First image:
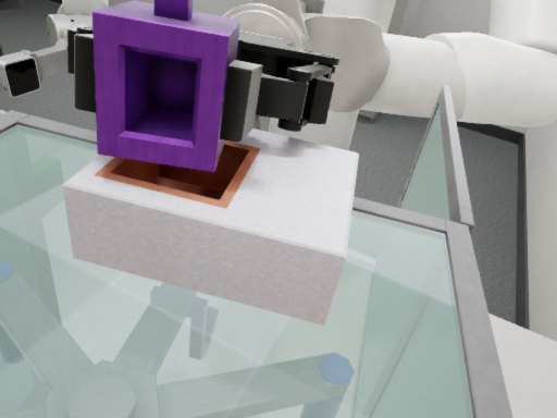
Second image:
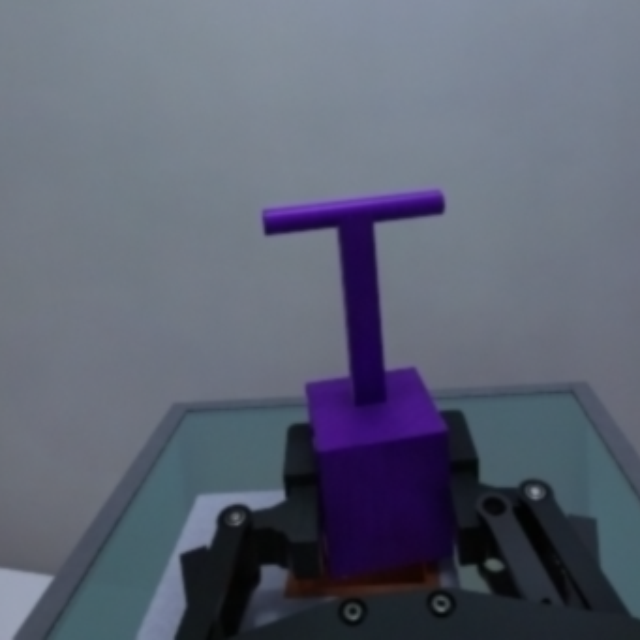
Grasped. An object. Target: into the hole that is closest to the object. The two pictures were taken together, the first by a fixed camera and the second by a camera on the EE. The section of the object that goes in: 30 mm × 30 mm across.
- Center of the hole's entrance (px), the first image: (185, 160)
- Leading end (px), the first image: (169, 142)
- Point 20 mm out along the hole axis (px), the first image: (188, 95)
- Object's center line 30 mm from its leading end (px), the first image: (175, 32)
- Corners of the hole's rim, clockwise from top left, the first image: (109, 172), (158, 128), (249, 150), (219, 200)
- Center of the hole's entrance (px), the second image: (363, 541)
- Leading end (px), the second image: (380, 523)
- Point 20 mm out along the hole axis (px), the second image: (356, 469)
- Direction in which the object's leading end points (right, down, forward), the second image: [0.08, 0.97, 0.23]
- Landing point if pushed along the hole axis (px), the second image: (381, 539)
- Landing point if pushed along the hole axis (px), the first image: (169, 157)
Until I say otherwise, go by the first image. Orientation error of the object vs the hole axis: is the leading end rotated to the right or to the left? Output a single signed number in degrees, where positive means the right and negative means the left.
-1.7
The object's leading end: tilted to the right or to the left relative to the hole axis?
Left
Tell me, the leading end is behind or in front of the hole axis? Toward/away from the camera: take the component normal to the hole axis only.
Behind
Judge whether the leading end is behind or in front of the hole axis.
Behind
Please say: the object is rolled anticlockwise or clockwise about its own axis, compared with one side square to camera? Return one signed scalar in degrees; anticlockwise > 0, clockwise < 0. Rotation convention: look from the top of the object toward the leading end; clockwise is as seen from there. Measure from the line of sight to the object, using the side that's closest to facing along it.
-11.8
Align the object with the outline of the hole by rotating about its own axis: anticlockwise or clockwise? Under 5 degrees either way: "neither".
Clockwise
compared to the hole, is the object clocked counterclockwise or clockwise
counterclockwise
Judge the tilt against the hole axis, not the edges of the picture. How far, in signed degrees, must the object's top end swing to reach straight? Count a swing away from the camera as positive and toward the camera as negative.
-5.2°
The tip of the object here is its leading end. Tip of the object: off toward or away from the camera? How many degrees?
Toward, 5.2°
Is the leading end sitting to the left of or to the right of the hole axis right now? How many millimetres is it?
Left, 5 mm
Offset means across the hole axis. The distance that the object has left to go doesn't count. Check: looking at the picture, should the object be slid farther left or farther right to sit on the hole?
Farther right
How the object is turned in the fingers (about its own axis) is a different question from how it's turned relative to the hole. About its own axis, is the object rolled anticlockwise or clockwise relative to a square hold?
Anticlockwise
